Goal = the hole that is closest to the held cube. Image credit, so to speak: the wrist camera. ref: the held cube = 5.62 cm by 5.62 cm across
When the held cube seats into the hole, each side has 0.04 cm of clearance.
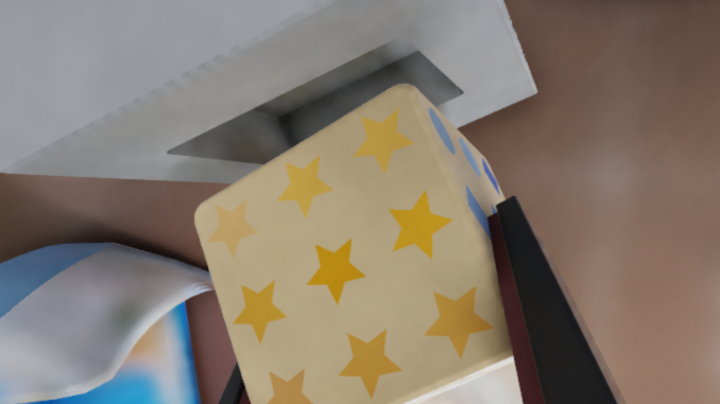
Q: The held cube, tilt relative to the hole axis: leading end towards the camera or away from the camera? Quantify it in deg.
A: 15° away
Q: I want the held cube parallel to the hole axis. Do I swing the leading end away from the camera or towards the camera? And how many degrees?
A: 15° towards
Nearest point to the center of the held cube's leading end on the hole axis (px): (359, 177)
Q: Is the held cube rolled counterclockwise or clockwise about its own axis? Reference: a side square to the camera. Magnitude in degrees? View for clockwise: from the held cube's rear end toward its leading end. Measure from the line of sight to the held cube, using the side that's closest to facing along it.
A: 22° counterclockwise
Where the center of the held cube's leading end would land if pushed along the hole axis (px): (335, 120)
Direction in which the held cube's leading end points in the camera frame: [-0.39, -0.89, 0.23]
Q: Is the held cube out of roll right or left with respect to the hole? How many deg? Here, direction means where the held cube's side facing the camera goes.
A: 1° left
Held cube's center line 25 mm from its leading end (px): (393, 267)
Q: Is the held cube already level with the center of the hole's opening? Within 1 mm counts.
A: No
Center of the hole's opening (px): (337, 118)
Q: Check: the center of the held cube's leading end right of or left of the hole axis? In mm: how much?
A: 0.6 mm left
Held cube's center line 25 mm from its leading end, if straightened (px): (393, 271)
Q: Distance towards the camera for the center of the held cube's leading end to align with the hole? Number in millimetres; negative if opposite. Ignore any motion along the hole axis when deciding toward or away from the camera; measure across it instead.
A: 1.0
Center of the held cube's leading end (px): (357, 178)
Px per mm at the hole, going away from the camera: 1.2
